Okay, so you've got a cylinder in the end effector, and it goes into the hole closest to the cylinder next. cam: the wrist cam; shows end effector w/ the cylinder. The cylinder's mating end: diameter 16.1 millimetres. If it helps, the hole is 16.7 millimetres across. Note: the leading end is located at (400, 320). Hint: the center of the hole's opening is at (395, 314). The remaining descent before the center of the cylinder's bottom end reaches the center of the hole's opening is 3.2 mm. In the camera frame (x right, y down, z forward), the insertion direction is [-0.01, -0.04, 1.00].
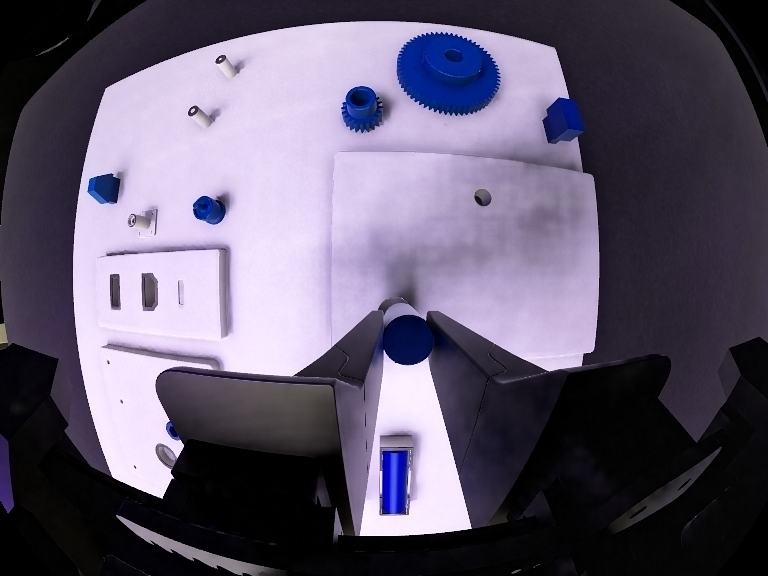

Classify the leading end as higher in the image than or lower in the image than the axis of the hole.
lower

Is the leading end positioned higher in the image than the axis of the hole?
no

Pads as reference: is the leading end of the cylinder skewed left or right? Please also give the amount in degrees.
1.7 degrees right

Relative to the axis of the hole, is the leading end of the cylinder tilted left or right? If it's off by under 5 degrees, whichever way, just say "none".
none

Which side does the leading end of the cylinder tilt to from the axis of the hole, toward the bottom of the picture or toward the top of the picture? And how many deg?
1.2 degrees down

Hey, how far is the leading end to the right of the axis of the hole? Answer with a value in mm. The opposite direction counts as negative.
2.6

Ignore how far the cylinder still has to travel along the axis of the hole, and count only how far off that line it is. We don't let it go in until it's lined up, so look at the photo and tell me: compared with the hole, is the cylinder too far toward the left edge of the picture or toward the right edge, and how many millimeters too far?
Toward the right edge, 2.6 mm
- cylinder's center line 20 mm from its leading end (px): (403, 326)
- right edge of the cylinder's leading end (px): (418, 320)
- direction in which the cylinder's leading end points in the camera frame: [0.01, -0.02, 1.00]
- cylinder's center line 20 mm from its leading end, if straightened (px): (403, 327)
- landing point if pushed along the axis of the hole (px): (400, 319)
